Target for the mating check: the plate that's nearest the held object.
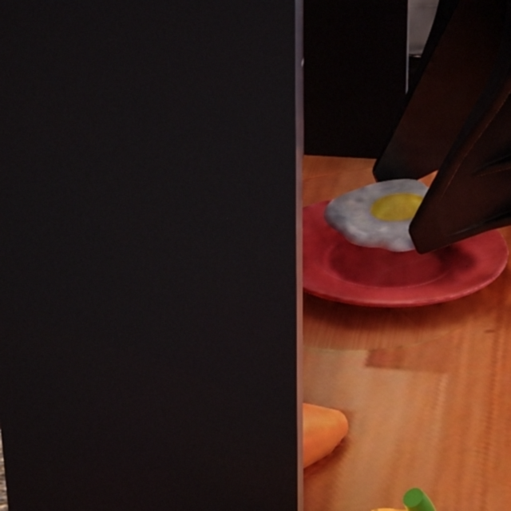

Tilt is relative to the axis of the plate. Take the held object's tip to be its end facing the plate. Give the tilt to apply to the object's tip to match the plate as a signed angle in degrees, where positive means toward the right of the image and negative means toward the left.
-4.4°
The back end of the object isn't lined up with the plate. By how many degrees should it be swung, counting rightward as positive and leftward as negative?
+4.4°
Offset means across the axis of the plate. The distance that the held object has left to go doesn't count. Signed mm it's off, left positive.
-5.4 mm
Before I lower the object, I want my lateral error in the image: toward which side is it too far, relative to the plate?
The right.
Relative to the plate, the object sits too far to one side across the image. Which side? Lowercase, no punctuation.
right
